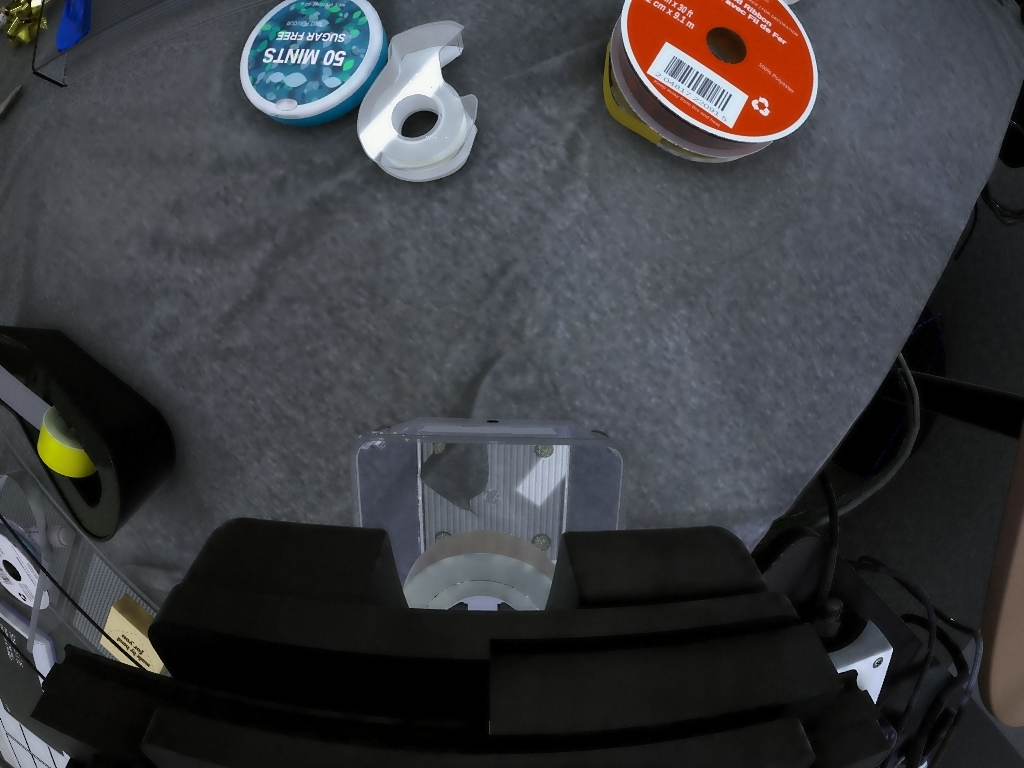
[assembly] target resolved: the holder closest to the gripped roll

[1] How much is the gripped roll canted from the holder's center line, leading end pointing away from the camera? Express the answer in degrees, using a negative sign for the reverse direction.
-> 3
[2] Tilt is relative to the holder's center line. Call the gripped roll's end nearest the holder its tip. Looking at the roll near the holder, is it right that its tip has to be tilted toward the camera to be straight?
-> Yes
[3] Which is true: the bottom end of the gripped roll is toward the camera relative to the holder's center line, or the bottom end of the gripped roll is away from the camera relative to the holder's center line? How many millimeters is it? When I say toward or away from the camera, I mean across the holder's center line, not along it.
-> 0.5 mm away
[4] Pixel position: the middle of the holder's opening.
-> (487, 566)
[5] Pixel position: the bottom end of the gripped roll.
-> (484, 602)
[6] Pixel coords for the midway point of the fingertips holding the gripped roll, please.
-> (483, 613)
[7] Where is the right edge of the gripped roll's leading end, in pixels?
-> (565, 606)
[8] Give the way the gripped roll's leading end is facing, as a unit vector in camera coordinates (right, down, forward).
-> [-0.01, -0.10, 0.99]
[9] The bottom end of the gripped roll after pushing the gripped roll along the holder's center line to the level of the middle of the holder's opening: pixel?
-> (487, 567)
